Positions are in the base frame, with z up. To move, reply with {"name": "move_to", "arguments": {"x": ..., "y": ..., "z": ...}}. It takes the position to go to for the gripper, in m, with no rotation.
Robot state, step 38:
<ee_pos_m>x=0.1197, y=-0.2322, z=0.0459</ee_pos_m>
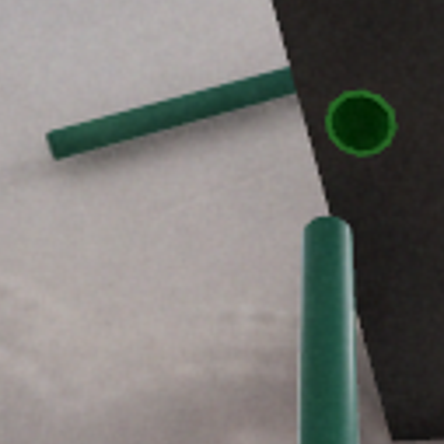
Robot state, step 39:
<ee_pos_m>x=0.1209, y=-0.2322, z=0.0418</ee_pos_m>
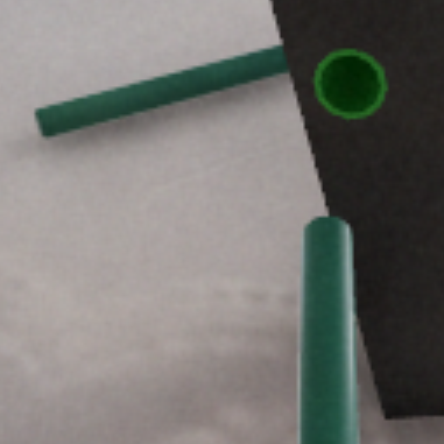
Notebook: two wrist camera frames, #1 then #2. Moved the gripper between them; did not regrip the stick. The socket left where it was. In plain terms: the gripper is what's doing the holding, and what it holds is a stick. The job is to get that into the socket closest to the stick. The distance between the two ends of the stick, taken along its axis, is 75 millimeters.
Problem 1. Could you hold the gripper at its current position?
{"name": "move_to", "arguments": {"x": 0.1209, "y": -0.2322, "z": 0.0418}}
